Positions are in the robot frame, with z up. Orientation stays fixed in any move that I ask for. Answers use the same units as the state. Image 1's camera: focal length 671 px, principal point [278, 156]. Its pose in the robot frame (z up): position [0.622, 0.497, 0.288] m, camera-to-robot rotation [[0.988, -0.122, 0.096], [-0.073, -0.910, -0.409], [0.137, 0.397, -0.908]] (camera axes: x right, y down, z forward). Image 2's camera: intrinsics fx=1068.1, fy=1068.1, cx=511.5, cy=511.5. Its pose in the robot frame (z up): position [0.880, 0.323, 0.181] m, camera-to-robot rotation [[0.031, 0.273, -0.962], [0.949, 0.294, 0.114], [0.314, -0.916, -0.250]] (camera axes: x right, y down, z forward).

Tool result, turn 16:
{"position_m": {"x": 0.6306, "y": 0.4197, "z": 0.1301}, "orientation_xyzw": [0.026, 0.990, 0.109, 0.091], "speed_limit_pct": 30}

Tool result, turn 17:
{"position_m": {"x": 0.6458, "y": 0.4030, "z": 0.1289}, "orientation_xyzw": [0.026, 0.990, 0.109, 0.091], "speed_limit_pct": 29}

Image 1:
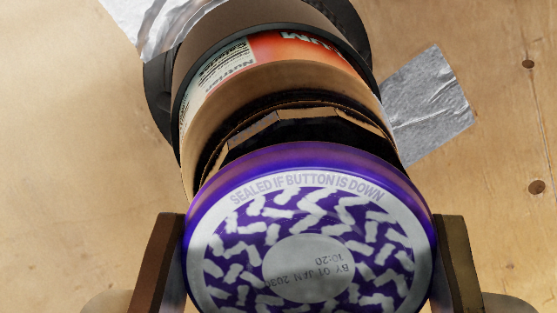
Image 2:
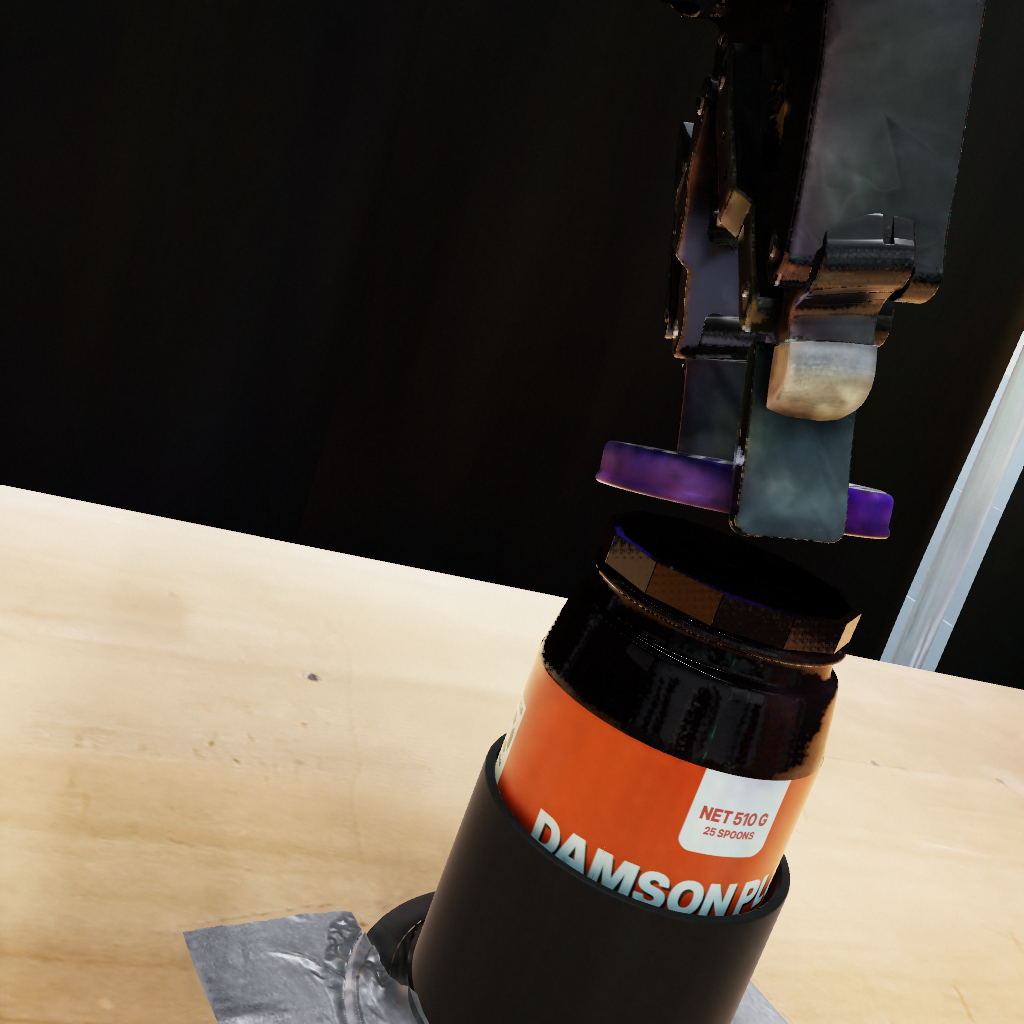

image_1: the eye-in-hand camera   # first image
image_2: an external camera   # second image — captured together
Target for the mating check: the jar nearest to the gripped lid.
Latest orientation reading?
[0.026, 0.990, 0.109, 0.091]
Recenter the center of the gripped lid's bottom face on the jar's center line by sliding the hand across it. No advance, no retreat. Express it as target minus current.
{"x": 0.0027, "y": 0.0031, "z": 0.0000}
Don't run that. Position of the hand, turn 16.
{"x": 0.6306, "y": 0.4197, "z": 0.1301}
